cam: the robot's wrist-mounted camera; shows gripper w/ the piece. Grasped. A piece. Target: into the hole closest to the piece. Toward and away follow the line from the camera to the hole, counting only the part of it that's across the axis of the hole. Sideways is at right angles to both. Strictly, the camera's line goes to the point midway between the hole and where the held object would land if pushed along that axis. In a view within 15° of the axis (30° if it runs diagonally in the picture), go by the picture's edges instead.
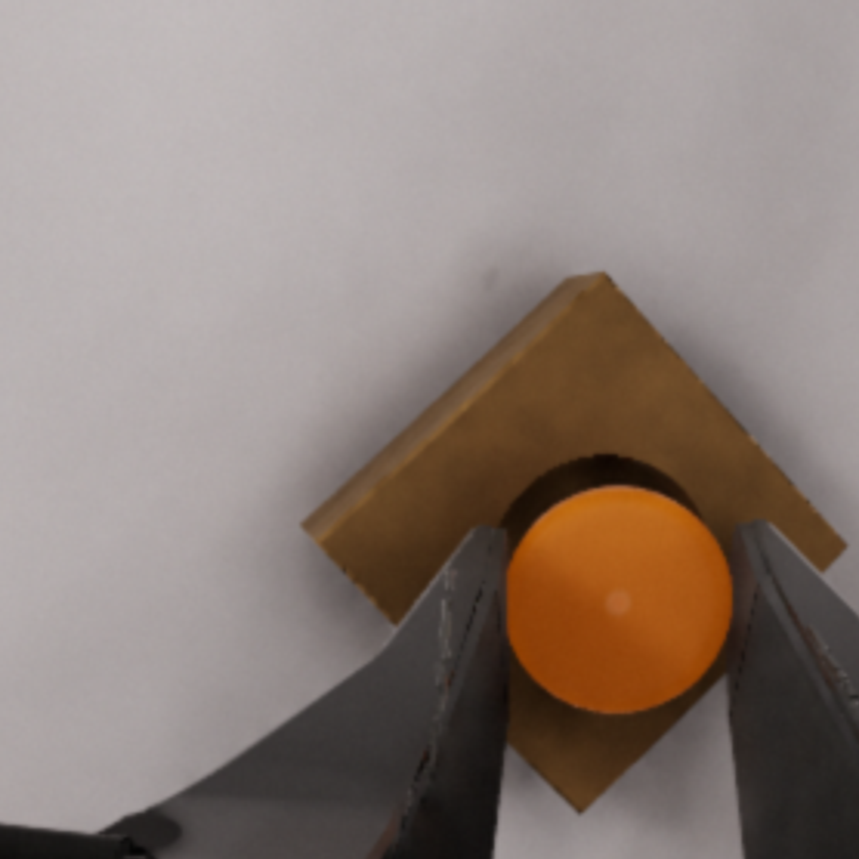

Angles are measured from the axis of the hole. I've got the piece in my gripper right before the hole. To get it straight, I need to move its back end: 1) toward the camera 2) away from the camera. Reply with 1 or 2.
2

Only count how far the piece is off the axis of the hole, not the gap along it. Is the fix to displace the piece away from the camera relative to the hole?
No

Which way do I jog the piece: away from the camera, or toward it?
toward

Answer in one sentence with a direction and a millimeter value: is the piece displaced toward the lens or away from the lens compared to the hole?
It is displaced 0.9 mm away from the lens.

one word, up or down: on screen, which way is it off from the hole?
down

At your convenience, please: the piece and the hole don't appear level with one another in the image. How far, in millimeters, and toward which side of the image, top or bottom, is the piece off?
Toward the bottom, 1.6 mm
